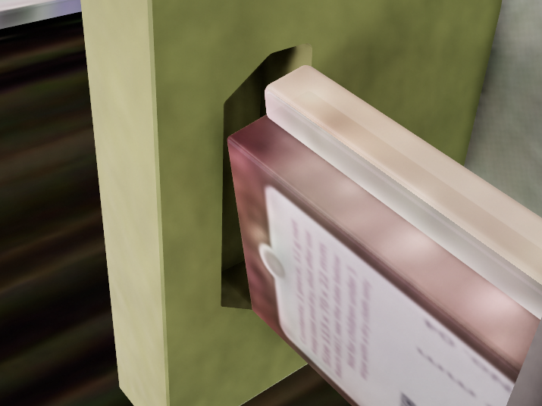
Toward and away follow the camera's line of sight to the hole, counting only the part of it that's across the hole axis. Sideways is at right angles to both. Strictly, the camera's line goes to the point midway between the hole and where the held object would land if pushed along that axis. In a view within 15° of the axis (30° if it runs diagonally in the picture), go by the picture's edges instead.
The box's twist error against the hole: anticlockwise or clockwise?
The twist error is anticlockwise.

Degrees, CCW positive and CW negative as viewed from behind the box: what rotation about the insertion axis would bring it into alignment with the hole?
-11°

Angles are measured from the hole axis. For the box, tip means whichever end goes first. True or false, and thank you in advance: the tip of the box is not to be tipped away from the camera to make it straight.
False

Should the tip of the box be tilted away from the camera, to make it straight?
Yes
